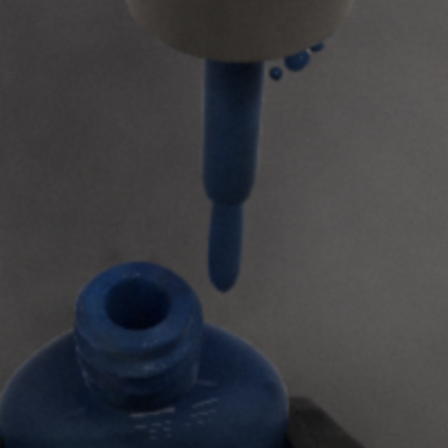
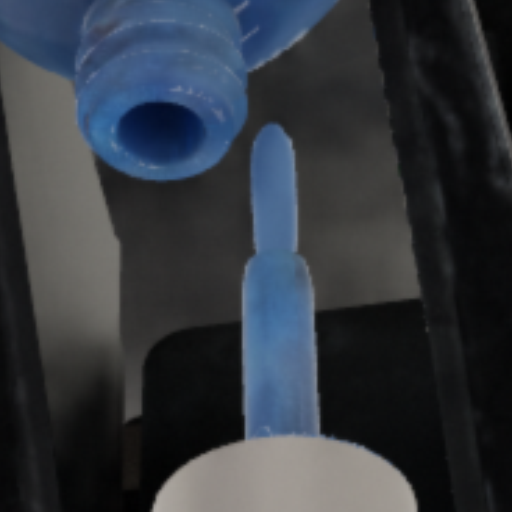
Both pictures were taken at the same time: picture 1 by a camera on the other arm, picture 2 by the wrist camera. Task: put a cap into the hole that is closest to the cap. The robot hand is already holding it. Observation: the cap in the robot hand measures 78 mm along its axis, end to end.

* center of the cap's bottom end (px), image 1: [223, 287]
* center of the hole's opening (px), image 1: [137, 302]
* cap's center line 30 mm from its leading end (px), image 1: [235, 36]
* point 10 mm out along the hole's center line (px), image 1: [135, 235]
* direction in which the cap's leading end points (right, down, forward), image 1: [0.02, 0.61, 0.79]
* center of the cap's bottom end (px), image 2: [271, 130]
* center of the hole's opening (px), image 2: [160, 133]
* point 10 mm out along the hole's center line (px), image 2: [161, 235]
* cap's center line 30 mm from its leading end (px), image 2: [282, 459]
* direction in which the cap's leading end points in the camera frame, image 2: [-0.07, -0.76, 0.64]
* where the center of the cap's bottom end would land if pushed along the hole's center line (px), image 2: [271, 113]
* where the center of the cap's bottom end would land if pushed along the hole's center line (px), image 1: [222, 297]
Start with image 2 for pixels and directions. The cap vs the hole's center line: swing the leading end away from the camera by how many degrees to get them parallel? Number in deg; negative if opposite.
-1
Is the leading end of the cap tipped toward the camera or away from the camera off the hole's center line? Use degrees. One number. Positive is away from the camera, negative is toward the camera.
1
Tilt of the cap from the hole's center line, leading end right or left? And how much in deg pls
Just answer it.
right, 1 degree
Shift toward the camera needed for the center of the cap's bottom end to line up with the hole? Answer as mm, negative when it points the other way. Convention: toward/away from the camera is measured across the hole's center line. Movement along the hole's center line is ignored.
-2
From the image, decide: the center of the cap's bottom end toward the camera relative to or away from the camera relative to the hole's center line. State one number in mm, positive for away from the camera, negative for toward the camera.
-2
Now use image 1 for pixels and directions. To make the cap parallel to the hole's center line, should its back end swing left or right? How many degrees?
0 degrees
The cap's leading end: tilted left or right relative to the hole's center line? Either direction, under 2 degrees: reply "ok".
ok
